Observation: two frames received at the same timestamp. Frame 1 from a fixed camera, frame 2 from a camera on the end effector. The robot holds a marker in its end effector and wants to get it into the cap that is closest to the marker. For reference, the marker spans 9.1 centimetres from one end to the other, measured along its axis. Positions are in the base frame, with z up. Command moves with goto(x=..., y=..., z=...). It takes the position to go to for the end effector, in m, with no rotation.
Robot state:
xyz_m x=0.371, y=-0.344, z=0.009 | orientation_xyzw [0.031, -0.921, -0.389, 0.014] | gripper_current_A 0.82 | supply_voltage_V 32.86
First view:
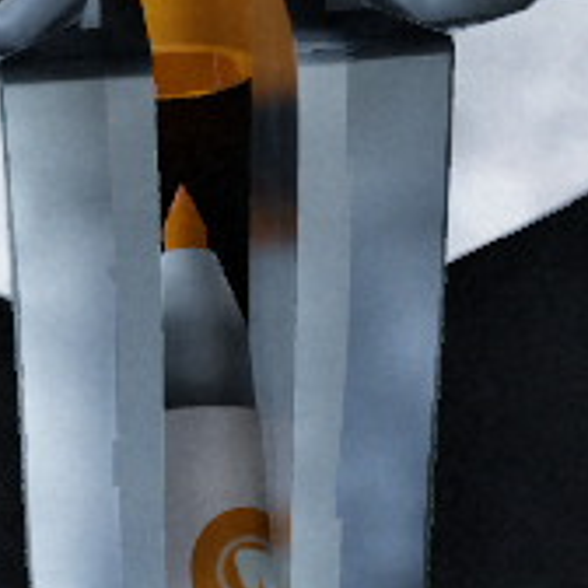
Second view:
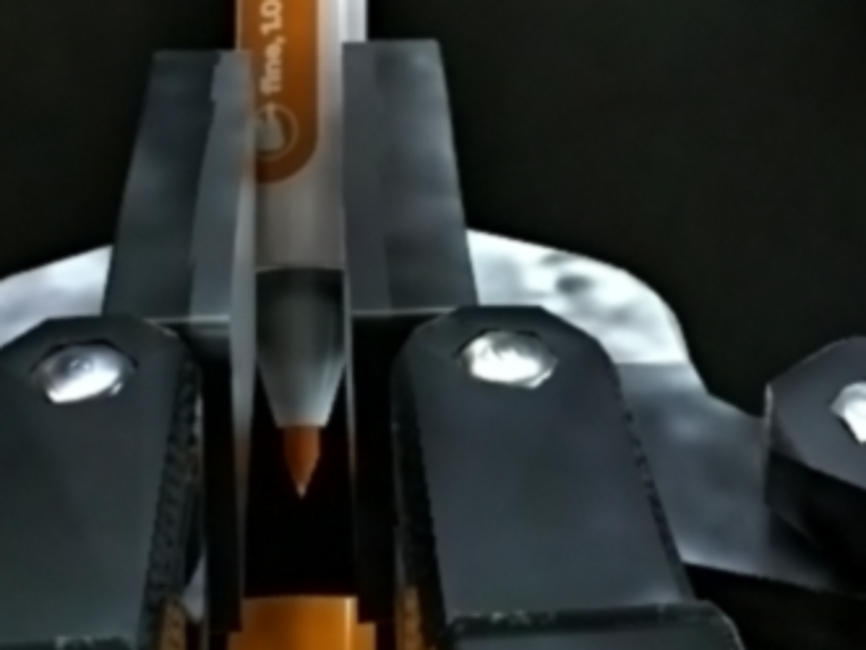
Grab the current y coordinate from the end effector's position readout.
-0.344 m
